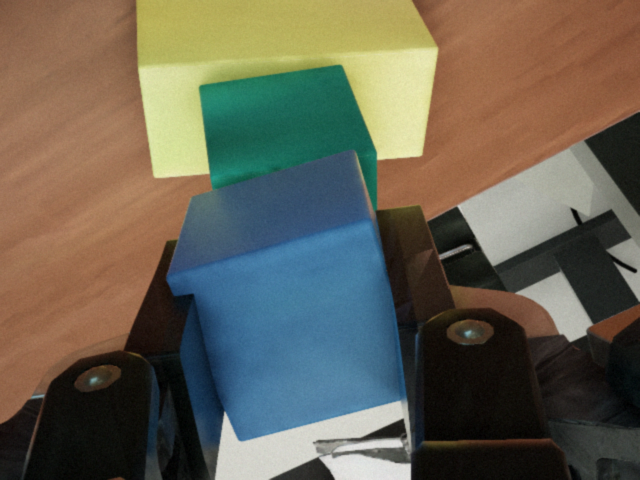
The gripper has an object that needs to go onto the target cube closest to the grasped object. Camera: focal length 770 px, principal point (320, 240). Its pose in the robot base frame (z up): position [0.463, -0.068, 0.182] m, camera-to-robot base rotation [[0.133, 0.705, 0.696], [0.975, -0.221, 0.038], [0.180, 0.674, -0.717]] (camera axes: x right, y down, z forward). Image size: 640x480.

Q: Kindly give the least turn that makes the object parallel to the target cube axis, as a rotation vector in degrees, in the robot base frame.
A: [-6, 19, 0]
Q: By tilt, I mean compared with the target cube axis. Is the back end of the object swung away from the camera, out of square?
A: No
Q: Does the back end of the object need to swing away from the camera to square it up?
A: Yes
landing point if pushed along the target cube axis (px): (291, 218)
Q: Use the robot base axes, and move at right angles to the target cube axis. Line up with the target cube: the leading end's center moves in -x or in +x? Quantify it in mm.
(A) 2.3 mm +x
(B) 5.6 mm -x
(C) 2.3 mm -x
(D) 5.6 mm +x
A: A
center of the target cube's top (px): (301, 225)
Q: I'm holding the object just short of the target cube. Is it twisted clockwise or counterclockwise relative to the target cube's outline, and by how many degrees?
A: Counterclockwise, 12 degrees.
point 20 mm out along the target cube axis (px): (320, 305)
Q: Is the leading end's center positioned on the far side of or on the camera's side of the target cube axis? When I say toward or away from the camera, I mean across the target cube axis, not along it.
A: camera's side
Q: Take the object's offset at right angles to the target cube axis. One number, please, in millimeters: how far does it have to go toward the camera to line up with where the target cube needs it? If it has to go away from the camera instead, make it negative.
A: -2.3 mm
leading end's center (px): (298, 248)
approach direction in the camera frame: [-0.18, -0.67, 0.72]
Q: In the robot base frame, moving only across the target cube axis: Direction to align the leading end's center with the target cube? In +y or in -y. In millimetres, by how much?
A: +y, 1.4 mm
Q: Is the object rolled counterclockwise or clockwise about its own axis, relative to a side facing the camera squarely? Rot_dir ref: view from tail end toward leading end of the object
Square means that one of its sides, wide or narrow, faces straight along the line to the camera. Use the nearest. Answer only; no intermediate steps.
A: counterclockwise
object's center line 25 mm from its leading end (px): (299, 325)
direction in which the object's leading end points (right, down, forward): [-0.03, -0.43, 0.90]
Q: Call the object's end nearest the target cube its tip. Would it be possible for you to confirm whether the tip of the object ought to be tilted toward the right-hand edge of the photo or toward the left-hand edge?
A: It ought to be tilted toward the left-hand edge.
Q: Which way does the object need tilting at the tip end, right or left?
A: Left
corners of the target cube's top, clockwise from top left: (208, 177), (378, 150), (379, 266), (232, 292)
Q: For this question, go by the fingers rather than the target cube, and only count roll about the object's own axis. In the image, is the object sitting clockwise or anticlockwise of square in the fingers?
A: anticlockwise
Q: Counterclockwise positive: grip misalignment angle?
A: +9°
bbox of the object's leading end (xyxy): [189, 146, 400, 339]
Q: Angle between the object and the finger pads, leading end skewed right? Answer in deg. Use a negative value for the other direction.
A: 0
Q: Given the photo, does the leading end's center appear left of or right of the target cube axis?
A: left
